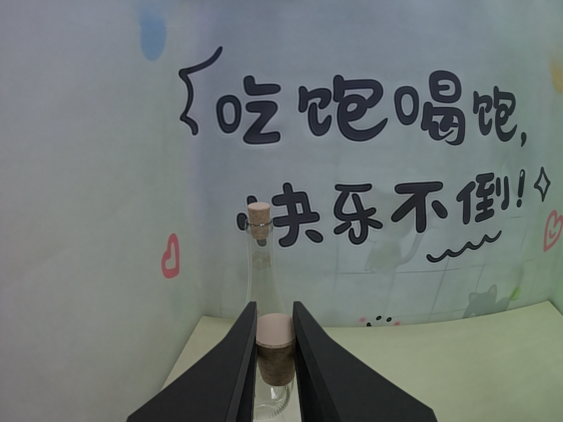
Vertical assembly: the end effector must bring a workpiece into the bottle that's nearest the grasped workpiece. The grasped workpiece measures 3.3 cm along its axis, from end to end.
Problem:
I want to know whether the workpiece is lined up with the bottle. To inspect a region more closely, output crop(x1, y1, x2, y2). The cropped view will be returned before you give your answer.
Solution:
crop(190, 280, 330, 420)
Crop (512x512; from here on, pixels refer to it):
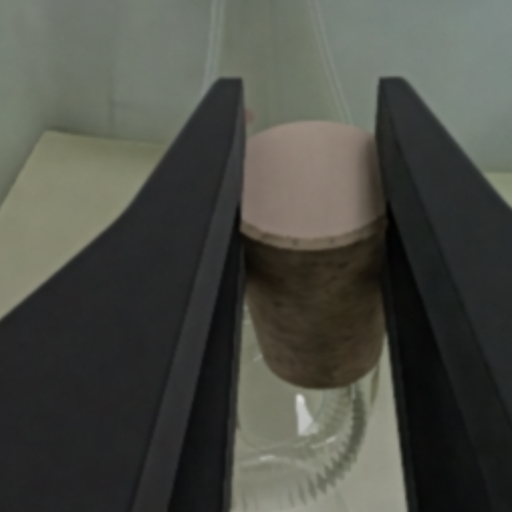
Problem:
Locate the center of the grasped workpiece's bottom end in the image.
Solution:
[322, 346]
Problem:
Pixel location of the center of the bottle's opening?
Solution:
[248, 380]
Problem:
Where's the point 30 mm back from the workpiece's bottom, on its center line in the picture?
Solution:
[312, 196]
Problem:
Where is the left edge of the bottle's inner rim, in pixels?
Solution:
[166, 383]
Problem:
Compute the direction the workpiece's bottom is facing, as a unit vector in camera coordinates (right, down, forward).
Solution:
[0.03, 0.96, 0.26]
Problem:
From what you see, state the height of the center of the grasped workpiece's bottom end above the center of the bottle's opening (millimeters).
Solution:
1.4 mm
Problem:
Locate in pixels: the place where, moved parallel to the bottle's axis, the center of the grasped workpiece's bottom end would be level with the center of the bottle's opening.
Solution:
[322, 351]
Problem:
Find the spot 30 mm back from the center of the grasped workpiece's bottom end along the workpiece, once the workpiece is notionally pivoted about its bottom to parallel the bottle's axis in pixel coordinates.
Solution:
[315, 209]
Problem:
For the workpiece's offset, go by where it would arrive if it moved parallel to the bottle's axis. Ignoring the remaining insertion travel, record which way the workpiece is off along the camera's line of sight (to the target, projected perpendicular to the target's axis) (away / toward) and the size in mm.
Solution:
Away, 3.8 mm
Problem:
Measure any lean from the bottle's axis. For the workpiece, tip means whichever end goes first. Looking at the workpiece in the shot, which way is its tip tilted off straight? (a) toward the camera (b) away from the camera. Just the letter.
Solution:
a
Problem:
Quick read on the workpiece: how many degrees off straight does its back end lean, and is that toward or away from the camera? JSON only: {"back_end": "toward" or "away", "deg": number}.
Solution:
{"back_end": "away", "deg": 4}
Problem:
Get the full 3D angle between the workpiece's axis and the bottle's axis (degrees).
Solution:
4°
